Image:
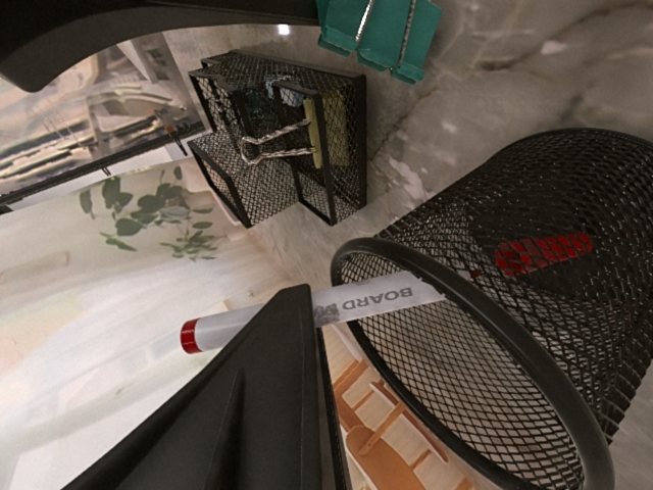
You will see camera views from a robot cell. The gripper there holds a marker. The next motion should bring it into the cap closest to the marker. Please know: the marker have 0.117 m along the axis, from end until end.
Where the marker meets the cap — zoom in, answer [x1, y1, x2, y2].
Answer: [360, 140, 580, 360]
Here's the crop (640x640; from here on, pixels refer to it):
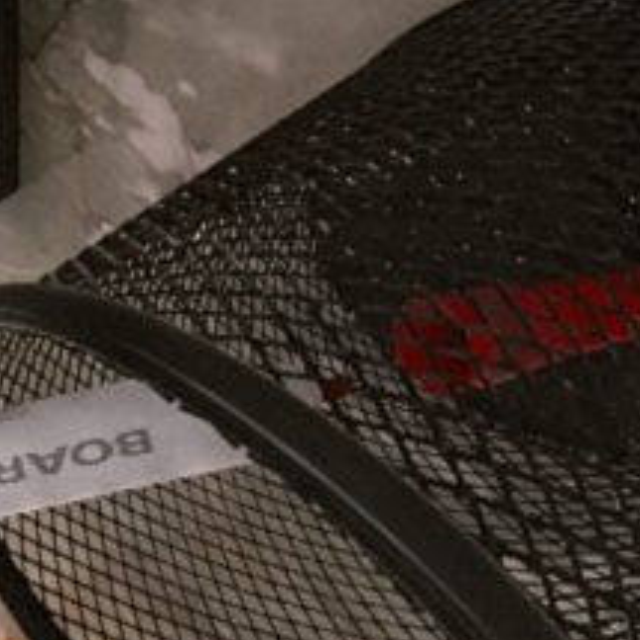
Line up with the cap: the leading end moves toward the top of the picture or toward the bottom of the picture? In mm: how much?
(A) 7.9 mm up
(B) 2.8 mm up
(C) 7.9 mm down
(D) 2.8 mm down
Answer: B
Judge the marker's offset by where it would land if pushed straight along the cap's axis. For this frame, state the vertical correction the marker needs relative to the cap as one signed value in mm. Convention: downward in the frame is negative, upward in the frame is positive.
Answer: +2.8 mm
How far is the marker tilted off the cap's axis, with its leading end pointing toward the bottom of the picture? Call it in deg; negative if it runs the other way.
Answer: -0.5
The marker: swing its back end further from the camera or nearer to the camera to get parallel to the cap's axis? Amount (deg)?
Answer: Nearer, 8.0°
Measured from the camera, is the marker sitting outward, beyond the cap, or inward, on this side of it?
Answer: Inward
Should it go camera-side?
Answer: No.
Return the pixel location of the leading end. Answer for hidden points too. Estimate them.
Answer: (354, 383)
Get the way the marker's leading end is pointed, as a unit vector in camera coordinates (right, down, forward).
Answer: [0.97, -0.23, -0.03]
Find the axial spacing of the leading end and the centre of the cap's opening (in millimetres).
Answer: 15.8 mm
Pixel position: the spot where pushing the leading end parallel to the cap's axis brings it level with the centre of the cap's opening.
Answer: (462, 360)
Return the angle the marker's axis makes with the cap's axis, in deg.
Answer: 8.0°
